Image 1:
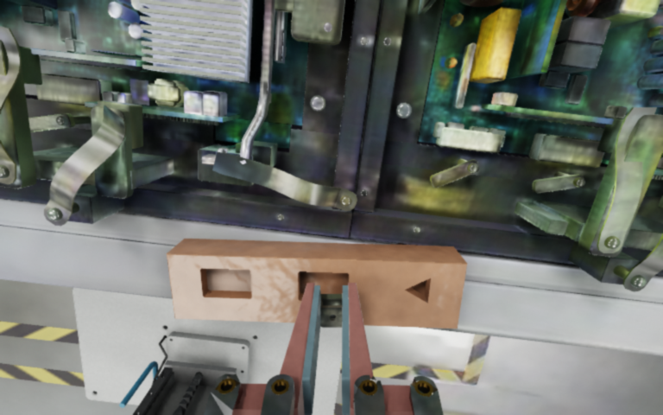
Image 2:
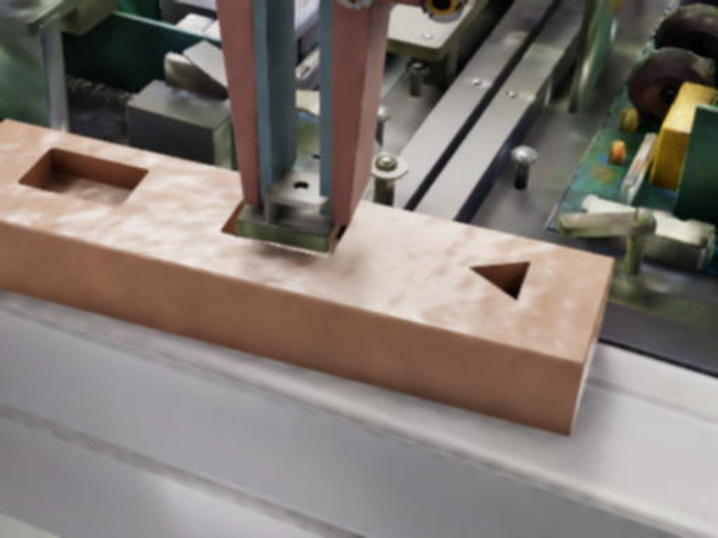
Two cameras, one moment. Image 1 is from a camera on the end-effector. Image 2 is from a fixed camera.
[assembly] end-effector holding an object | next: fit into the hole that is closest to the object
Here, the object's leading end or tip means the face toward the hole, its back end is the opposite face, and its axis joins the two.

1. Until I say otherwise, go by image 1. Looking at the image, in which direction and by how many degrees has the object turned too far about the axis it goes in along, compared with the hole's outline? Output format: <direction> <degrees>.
counterclockwise 2.9

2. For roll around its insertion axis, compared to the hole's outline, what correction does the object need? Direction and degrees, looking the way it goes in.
Clockwise 2.9°

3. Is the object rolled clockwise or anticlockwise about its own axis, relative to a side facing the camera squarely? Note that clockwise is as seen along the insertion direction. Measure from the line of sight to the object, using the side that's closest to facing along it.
Anticlockwise

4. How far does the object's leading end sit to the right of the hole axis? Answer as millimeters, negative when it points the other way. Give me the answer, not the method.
3.8

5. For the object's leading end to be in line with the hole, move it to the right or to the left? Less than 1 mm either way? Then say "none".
Left

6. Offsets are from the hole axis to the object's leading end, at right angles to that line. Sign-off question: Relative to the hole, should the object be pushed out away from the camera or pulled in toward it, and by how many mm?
In toward the camera, 7.8 mm

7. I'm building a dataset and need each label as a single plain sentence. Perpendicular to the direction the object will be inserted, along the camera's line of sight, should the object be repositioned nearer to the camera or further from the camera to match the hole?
It should be repositioned nearer to the camera.
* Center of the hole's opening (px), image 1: (323, 287)
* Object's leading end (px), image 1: (328, 303)
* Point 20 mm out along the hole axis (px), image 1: (321, 306)
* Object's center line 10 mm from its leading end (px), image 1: (327, 314)
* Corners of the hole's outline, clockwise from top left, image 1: (298, 271), (349, 273), (347, 302), (298, 300)
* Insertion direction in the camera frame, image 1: [0.02, -0.29, 0.96]
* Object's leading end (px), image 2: (289, 229)
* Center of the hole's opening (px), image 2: (287, 224)
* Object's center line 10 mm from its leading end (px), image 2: (289, 196)
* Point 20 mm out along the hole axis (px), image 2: (288, 158)
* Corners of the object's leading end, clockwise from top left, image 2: (252, 207), (341, 224), (327, 253), (235, 235)
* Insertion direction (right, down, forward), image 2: [-0.05, 0.79, 0.61]
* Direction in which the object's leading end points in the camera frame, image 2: [-0.05, 0.80, 0.60]
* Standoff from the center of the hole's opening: 4.6 mm
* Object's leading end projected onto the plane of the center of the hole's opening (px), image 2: (288, 245)
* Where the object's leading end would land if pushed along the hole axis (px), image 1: (328, 299)

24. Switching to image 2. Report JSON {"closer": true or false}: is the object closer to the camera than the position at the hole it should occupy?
{"closer": true}

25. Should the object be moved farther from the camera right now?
Yes

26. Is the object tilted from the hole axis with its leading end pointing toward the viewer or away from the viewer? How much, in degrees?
Toward, 0.5°
